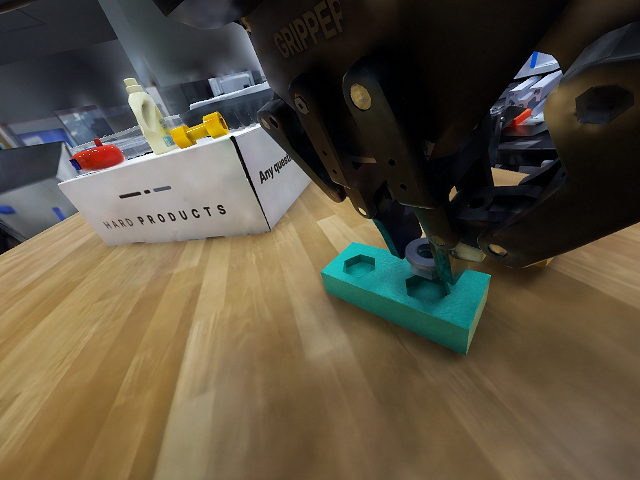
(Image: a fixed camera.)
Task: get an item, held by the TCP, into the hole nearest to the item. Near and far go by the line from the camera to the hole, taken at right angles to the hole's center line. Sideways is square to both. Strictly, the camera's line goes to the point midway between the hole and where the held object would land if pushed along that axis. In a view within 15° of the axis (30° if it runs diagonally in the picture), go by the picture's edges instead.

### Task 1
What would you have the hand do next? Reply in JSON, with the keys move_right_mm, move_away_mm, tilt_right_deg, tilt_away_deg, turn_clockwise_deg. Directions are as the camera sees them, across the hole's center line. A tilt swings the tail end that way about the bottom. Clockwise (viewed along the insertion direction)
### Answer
{"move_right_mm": -0.6, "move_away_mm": -8.0, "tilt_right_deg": -2, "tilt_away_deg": 4, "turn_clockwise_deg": 0}
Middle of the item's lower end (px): (427, 266)
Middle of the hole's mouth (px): (426, 286)
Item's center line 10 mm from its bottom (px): (428, 253)
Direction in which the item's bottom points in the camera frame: [0.23, 0.79, 0.57]
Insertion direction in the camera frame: [0.24, 0.83, 0.50]
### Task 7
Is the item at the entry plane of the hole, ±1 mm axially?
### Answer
No
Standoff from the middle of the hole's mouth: 7.8 mm
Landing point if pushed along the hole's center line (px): (427, 276)
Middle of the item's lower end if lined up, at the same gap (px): (426, 276)
